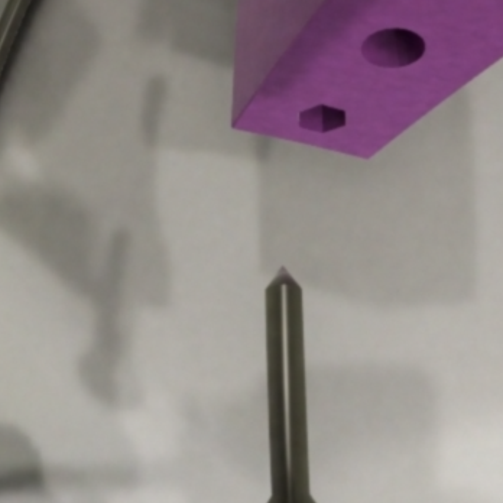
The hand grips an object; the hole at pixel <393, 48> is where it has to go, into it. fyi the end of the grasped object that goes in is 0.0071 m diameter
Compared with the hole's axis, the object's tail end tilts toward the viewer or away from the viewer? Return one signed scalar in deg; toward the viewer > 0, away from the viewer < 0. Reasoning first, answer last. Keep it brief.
If it were straight, the object would be seen about 71° from end-on
It's seen about 71° from end-on
Its tail end leans 71 - 71 = 0°
Answer: 0
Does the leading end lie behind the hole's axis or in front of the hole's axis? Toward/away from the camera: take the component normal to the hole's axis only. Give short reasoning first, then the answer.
Leading end at (282, 265), hole at (393, 48)
Gap along the axis ≈ 29.5 mm
Pushed straight in, it lands at (281, 72)
Its miss has a component of 18.6 px away from the viewer
Scale that way ≈ 4.43 px/mm
Offset = 18.6 / 4.43 = 4.2 mm
Answer: Behind
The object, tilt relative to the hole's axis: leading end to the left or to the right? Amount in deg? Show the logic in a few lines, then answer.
Leading end at (282, 265)
20 mm back along its center line: (288, 431)
If it were straight, that would be at (286, 431)
The difference has a component of 1.7 px to the right
At about 8.6 px/mm, that's 1.7 / 8.6 = 0.2 mm
Its tail end leans asin(0.2 / 20) = 1° that way, so its leading end points to the left
Answer: Left, 1°
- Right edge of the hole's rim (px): (425, 48)
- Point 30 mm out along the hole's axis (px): (414, 252)
